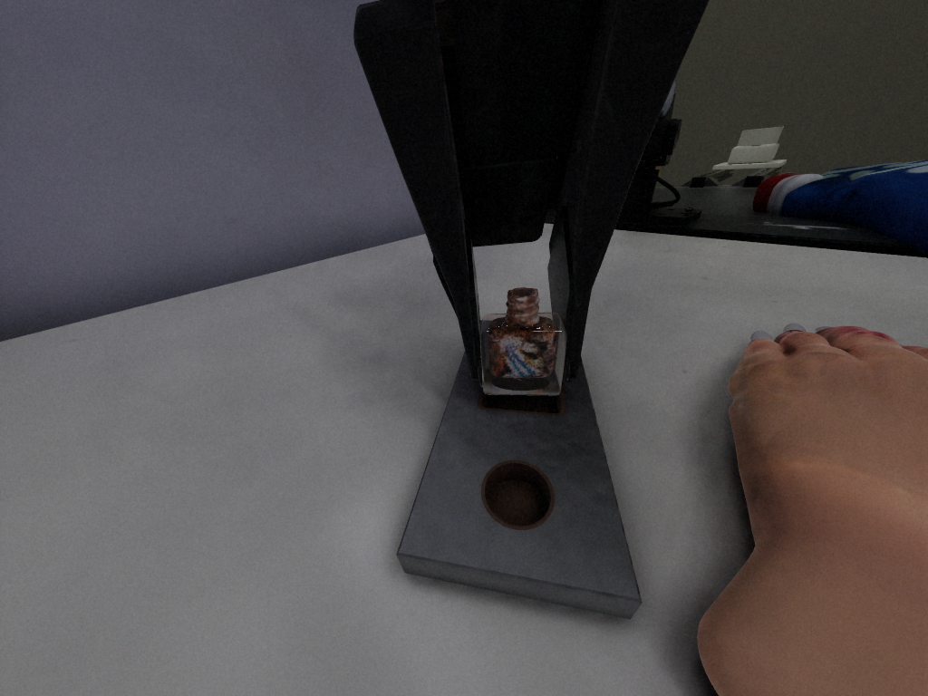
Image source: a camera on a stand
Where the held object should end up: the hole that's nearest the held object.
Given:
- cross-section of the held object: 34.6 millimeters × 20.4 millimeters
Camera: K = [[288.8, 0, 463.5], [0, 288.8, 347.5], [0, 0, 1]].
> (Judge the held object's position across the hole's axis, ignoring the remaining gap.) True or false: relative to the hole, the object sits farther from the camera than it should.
False
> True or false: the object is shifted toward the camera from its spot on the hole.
True
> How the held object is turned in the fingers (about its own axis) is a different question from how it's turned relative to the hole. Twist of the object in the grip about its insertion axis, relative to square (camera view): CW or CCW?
CW
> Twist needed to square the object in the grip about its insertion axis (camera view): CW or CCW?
CCW
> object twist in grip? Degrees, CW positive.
+2°
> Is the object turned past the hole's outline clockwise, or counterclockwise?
counterclockwise
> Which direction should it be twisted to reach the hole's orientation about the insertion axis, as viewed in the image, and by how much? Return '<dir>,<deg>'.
clockwise,5
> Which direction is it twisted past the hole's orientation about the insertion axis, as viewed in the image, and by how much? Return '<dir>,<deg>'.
counterclockwise,5
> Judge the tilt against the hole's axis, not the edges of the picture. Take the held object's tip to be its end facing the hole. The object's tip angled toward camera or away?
toward
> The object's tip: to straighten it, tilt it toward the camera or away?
Away, by 2°.
